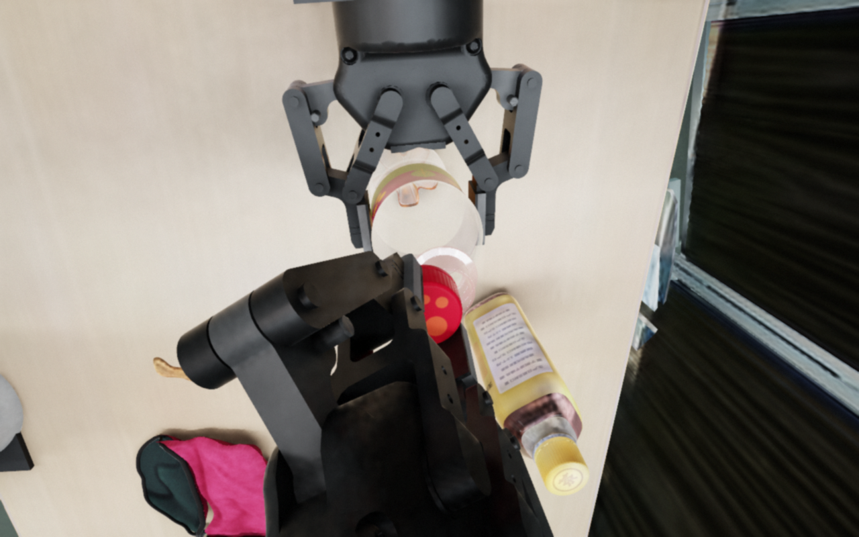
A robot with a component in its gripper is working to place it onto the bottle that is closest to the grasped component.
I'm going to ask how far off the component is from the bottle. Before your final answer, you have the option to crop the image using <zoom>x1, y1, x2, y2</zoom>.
<zoom>350, 190, 520, 360</zoom>
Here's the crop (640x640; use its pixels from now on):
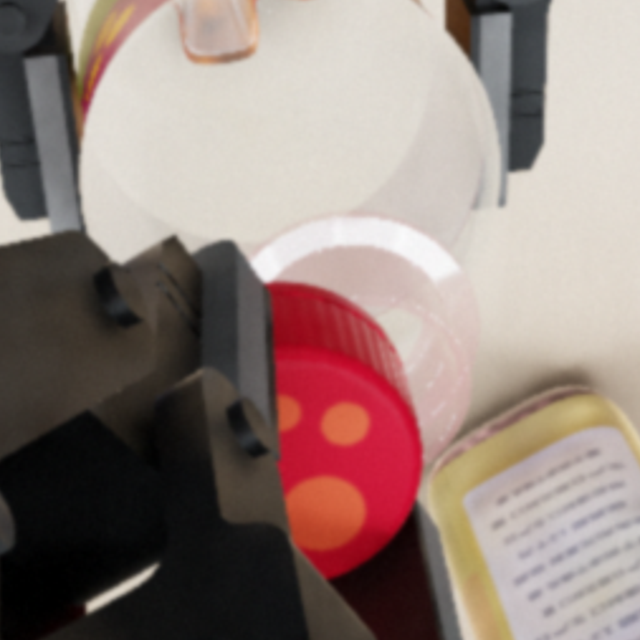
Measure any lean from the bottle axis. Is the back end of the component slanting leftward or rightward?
It slants leftward.
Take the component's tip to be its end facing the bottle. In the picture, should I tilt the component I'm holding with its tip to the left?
Yes
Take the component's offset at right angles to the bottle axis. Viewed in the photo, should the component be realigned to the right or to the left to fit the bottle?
Right
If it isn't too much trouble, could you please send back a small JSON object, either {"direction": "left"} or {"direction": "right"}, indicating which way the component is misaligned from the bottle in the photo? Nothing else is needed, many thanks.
{"direction": "left"}
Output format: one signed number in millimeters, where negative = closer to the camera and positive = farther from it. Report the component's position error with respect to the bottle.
-5.2
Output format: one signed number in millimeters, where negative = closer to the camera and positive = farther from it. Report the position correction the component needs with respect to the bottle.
5.2
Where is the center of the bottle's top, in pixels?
(366, 394)
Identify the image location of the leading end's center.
(274, 402)
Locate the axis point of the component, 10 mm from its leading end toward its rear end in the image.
(281, 446)
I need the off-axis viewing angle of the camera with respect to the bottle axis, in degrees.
28.4
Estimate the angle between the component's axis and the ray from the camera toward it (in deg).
27.9
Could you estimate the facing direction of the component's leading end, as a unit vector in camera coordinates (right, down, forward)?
[-0.08, -0.41, 0.91]
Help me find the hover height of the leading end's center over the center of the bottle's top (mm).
6.2
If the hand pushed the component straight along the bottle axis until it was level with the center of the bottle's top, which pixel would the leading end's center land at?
(269, 377)
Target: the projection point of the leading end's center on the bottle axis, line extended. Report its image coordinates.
(374, 419)
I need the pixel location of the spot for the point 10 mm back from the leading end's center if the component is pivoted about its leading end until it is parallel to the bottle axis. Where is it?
(284, 446)
